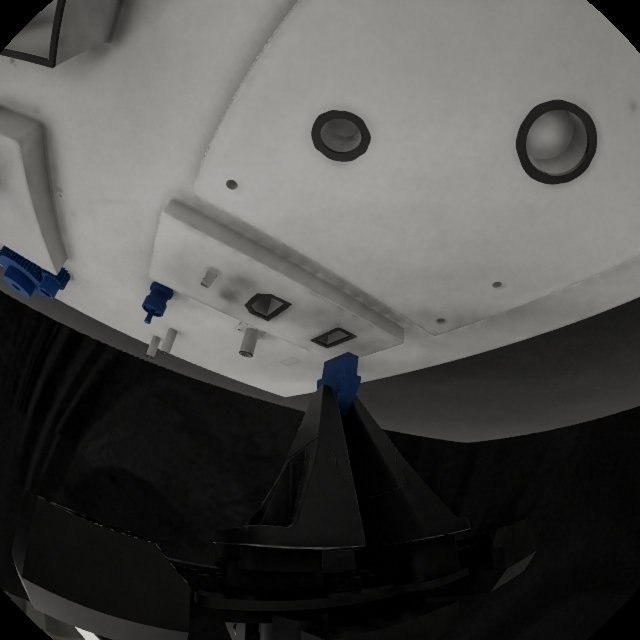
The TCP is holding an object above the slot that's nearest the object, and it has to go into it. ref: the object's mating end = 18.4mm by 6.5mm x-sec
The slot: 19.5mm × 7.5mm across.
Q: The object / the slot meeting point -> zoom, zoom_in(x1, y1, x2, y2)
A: zoom_in(280, 320, 380, 420)
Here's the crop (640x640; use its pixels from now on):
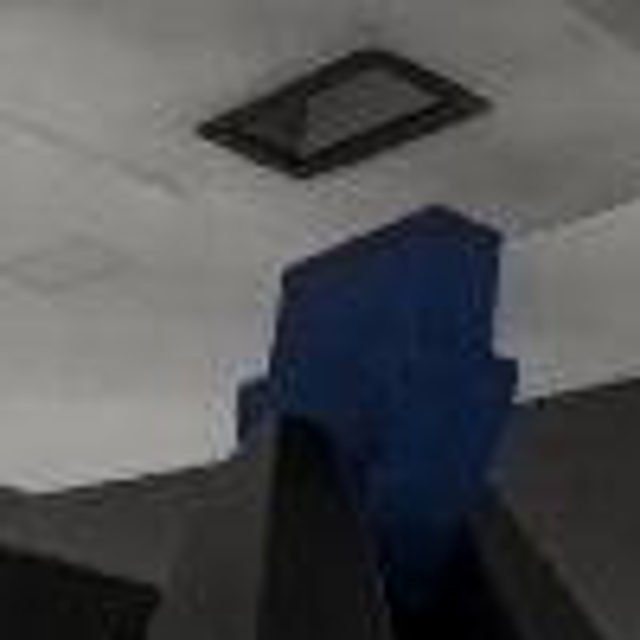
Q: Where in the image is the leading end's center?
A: (389, 251)
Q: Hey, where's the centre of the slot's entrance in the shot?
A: (336, 119)
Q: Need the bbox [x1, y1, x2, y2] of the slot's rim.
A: [224, 65, 457, 166]
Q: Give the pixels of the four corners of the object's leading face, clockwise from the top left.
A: (282, 267), (436, 202), (504, 233), (348, 294)
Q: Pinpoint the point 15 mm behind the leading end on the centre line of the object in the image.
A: (365, 442)
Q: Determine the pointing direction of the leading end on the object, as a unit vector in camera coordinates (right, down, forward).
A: [0.15, -0.85, 0.51]
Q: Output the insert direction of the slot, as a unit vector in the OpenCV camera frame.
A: [0.17, -0.87, 0.47]
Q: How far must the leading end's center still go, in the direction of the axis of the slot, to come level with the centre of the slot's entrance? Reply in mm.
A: 10.0 mm
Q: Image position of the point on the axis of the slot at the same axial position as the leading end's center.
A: (316, 239)
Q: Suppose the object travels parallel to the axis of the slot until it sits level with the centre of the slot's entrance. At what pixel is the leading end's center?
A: (407, 130)
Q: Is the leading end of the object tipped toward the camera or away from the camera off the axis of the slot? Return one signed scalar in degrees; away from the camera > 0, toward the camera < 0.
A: 2
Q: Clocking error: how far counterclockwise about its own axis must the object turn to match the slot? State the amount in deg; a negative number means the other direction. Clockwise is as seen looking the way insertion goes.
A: -1
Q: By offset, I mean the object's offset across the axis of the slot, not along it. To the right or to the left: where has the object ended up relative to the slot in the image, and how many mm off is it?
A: To the right, 5.5 mm
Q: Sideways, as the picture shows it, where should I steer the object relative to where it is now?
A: Further left
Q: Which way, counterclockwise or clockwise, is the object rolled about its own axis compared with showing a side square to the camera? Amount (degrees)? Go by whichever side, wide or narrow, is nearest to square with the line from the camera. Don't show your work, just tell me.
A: Clockwise, 36 degrees
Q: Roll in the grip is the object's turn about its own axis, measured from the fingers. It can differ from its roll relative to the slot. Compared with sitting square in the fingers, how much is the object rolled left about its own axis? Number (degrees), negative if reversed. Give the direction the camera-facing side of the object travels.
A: -7
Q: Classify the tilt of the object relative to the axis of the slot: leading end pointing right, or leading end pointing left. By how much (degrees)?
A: Left, 1 degree
